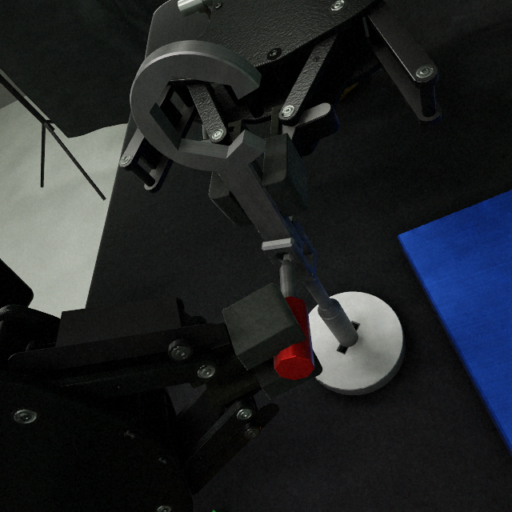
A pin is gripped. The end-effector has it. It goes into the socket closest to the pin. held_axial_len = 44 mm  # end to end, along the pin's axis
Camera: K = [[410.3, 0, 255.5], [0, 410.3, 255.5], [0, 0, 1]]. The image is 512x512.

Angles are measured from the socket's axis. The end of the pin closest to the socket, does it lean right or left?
It leans left.
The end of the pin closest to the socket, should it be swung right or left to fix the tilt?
It should be swung right.
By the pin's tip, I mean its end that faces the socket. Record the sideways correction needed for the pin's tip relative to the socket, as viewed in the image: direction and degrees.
Right, 6°
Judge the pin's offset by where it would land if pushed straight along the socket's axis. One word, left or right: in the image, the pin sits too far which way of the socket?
right
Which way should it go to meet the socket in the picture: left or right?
Left
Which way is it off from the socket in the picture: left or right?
Right
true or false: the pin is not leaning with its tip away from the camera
false
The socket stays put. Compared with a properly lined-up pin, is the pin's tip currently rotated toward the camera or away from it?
The tip is rotated 20° away from the camera.
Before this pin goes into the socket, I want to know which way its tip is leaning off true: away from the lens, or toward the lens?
Away from the lens
